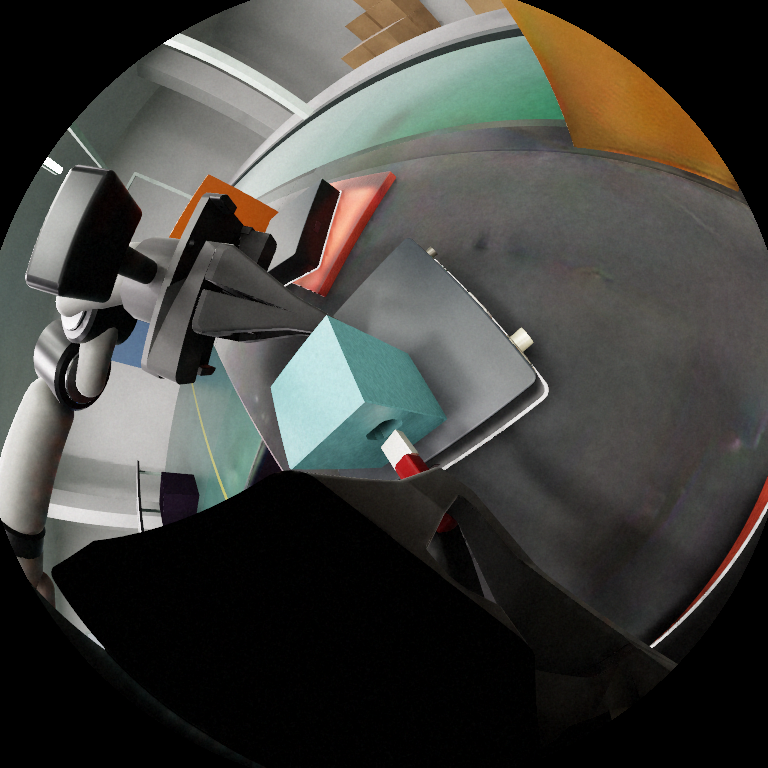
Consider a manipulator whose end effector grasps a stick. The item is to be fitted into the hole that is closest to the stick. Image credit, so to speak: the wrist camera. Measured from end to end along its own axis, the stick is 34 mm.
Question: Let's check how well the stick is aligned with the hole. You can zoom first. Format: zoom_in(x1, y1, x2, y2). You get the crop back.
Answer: zoom_in(340, 370, 460, 490)
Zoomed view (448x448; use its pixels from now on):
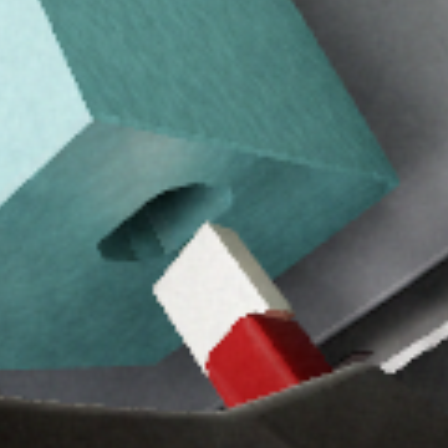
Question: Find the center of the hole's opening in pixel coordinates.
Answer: (165, 224)
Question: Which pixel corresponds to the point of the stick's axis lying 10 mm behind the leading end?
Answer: (249, 342)
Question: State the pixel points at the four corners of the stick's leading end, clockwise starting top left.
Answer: (205, 219), (234, 228), (179, 295), (150, 289)
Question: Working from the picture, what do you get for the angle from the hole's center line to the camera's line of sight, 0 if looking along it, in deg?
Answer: 67.0
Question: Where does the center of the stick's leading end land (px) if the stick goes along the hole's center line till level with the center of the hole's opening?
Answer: (173, 218)
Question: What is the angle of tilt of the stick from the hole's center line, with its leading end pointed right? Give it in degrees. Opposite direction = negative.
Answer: -6.9
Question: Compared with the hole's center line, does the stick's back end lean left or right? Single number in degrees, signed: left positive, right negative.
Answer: -6.9
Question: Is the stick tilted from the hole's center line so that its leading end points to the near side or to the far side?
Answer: far side
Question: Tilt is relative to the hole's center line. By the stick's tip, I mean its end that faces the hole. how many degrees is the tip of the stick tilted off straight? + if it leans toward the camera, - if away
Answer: -16.4°
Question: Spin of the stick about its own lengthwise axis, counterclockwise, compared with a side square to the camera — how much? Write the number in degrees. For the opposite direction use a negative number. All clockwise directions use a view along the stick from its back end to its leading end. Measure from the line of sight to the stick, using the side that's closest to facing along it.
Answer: 27.6
